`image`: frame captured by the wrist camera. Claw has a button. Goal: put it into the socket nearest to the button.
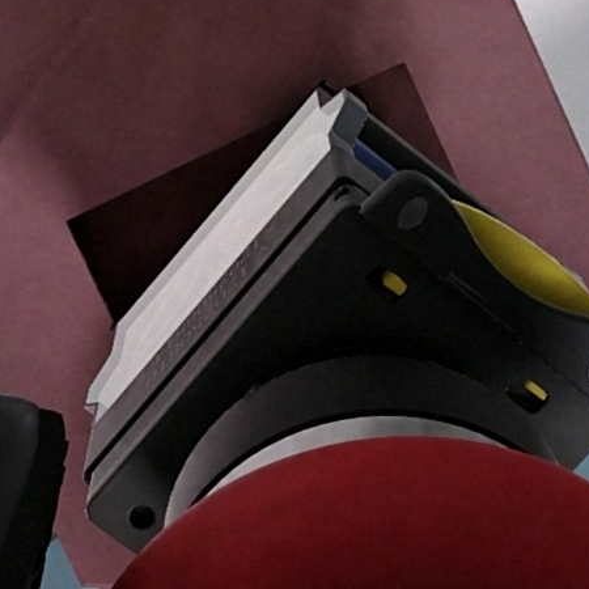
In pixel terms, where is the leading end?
[324, 289]
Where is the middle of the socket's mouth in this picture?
[298, 272]
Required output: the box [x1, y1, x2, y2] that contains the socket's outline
[64, 60, 522, 490]
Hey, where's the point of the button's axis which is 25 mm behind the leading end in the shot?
[340, 393]
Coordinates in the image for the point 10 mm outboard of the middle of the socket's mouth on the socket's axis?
[315, 282]
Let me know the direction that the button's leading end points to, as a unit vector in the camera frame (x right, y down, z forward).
[-0.02, -0.23, 0.97]
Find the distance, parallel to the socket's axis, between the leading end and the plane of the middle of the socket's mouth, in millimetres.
Unclear when looking along the axis: roughly 1 to 19 mm. A side view would settle it.
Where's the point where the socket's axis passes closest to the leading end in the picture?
[319, 285]
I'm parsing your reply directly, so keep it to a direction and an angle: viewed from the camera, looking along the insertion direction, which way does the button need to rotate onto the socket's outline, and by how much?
clockwise 27°
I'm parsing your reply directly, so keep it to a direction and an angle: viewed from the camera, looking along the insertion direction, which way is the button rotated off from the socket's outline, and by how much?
counterclockwise 27°
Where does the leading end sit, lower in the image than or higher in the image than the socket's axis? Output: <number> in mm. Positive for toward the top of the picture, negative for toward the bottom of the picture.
-0.4
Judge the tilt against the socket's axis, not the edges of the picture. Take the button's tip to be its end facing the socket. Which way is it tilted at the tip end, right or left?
right
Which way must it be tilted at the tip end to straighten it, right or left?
left
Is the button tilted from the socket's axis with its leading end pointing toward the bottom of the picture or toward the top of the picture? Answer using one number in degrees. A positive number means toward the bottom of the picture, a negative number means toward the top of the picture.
-14
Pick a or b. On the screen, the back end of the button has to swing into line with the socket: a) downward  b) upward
b
